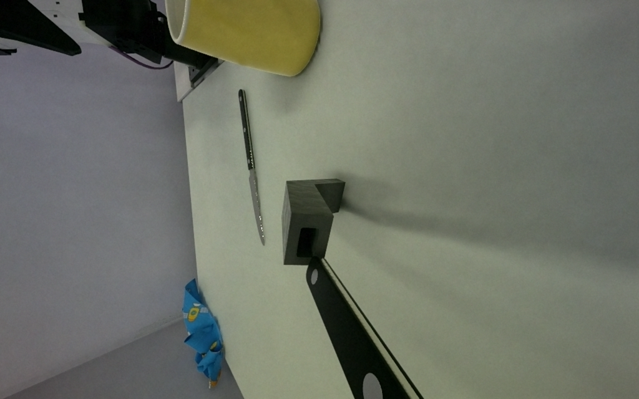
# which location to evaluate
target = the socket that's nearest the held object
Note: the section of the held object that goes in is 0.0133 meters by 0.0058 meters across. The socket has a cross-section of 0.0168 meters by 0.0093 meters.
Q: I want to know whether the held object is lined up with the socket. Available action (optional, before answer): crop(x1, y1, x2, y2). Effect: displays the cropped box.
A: crop(230, 180, 420, 370)
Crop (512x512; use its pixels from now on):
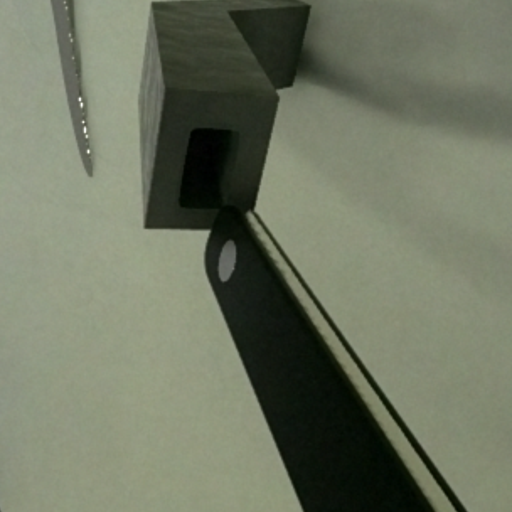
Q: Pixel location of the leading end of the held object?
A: [223, 227]
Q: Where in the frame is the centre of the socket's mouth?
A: [209, 170]
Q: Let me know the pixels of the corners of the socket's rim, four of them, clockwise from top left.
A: [190, 127], [242, 130], [226, 209], [177, 208]
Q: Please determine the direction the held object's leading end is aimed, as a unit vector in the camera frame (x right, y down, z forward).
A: [-0.29, -0.16, 0.94]
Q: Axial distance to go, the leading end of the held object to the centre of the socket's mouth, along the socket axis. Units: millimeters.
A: 2.6 mm
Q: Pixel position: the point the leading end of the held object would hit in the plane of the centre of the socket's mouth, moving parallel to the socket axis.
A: [221, 218]
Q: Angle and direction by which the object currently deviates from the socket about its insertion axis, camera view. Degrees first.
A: 14° clockwise
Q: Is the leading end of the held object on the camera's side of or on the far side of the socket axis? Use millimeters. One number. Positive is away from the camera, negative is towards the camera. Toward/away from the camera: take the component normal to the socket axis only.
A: 11.2
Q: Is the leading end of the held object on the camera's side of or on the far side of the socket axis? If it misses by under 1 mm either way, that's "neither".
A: far side
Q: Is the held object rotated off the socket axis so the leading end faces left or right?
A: left
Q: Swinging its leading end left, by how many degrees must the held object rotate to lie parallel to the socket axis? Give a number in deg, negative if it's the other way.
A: -8
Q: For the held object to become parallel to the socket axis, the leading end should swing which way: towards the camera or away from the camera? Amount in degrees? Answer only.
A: towards, 10°
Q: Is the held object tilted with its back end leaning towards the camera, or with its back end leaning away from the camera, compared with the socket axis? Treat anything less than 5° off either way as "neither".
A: towards
